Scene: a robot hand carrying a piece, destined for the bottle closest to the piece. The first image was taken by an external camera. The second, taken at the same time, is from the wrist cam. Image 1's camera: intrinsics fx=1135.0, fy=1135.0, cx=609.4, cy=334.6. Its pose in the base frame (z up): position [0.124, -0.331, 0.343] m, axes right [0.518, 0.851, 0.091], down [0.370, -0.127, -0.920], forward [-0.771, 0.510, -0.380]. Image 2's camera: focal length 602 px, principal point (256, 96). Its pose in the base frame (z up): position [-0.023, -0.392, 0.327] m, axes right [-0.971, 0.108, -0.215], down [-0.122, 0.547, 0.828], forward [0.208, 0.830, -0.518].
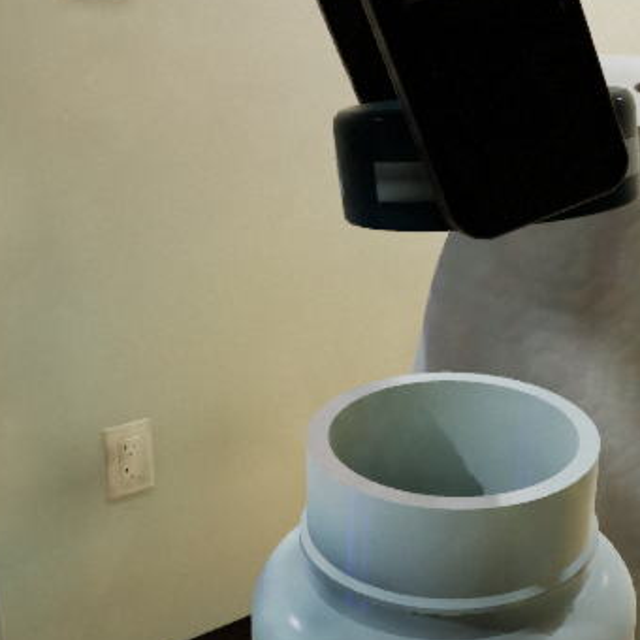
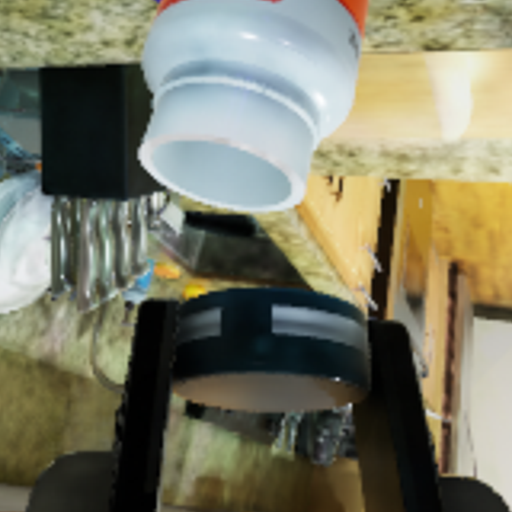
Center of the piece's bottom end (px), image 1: (494, 205)
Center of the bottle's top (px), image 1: (455, 432)
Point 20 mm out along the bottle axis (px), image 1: (462, 282)
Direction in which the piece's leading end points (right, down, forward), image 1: [0.07, 0.96, 0.26]
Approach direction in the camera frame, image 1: [-0.09, 0.92, 0.38]
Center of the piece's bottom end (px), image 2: (269, 319)
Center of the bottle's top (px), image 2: (221, 176)
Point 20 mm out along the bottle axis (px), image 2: (196, 268)
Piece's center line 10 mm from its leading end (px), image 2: (268, 372)
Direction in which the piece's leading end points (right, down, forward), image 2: [0.03, -0.80, 0.60]
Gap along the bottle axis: 24.4 mm
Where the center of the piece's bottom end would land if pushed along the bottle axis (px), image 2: (291, 208)
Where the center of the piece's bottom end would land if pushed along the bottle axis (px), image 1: (485, 373)
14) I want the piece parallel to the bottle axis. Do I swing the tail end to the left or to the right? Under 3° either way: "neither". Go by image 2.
Left
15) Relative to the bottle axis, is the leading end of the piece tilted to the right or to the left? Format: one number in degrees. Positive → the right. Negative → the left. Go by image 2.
-10
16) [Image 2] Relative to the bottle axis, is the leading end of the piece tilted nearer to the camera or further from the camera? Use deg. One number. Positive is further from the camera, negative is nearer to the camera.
+6
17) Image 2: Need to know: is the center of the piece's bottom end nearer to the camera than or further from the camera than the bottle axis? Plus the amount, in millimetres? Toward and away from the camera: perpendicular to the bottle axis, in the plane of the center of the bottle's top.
Further, 7.9 mm
